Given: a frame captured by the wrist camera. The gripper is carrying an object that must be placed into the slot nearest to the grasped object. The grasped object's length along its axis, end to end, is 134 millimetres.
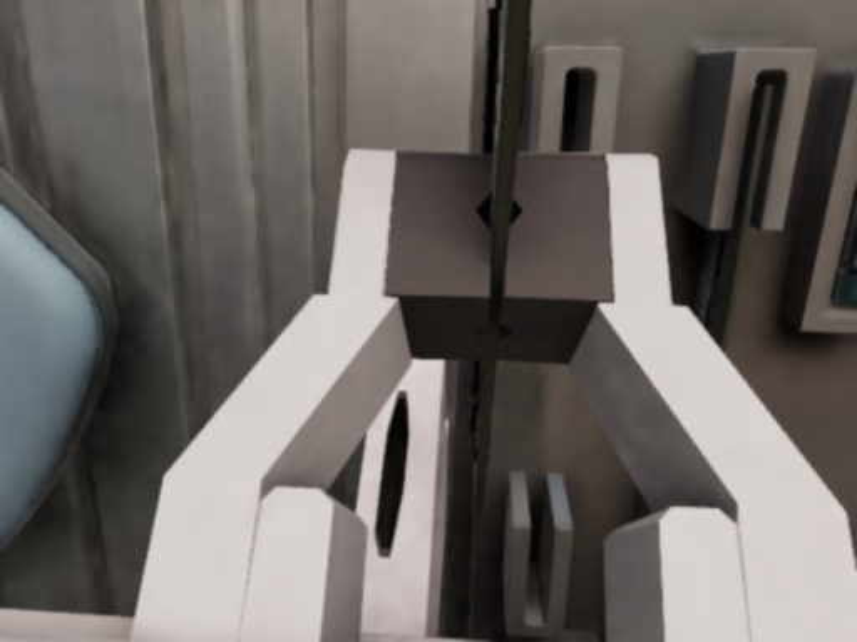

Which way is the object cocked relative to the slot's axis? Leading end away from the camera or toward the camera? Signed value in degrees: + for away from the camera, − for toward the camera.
2
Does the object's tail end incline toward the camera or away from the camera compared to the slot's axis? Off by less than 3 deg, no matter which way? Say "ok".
ok
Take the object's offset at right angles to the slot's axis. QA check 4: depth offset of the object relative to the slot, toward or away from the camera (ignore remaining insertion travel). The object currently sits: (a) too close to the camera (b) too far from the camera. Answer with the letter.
b
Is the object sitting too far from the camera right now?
Yes
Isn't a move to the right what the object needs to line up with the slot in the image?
No
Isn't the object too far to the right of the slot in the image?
Yes
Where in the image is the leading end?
[477, 457]
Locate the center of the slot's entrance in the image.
[394, 467]
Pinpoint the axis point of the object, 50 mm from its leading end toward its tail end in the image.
[488, 298]
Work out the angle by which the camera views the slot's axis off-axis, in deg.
26 deg
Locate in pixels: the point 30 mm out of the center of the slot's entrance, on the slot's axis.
[380, 383]
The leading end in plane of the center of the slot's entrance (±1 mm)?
yes
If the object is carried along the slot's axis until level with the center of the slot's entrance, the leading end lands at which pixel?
[477, 459]
